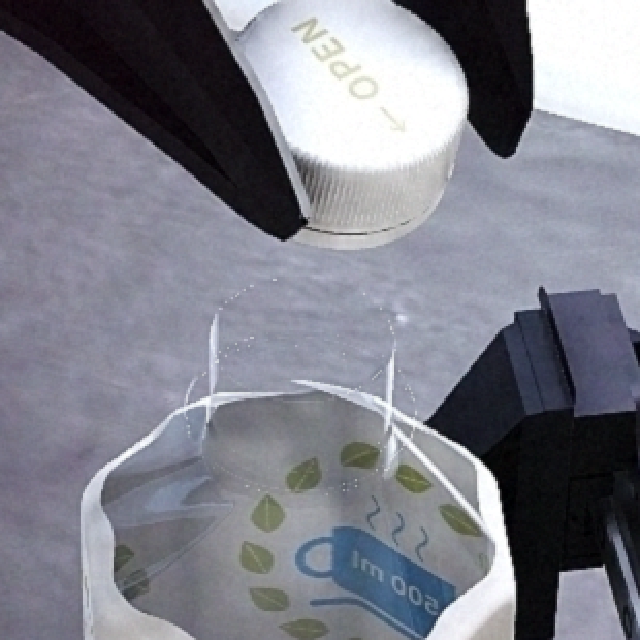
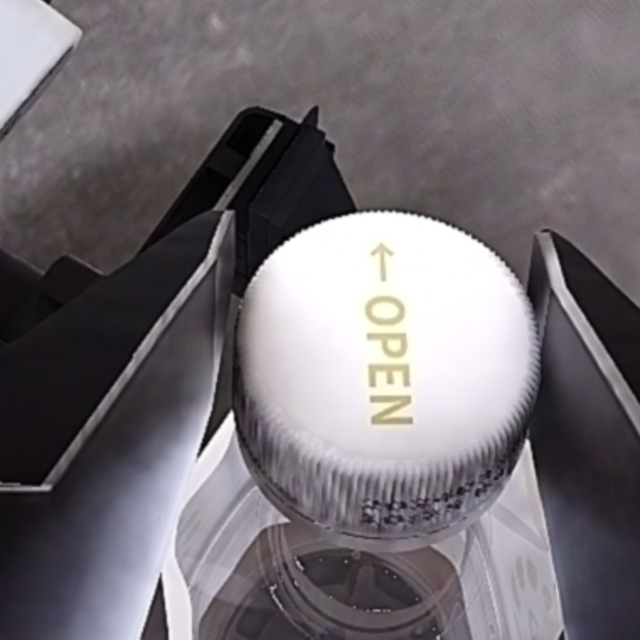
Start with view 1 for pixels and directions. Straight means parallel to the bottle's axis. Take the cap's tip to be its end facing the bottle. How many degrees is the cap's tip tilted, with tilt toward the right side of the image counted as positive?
-8°

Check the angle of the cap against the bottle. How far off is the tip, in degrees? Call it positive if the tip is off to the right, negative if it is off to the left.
-8°

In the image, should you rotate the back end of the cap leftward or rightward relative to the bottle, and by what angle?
Leftward, 8°

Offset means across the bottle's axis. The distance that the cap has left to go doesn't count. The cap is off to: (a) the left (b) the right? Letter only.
b

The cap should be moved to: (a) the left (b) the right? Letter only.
a

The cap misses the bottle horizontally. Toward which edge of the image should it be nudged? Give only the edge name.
left

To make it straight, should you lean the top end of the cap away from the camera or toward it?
away

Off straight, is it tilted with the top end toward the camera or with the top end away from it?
Top toward
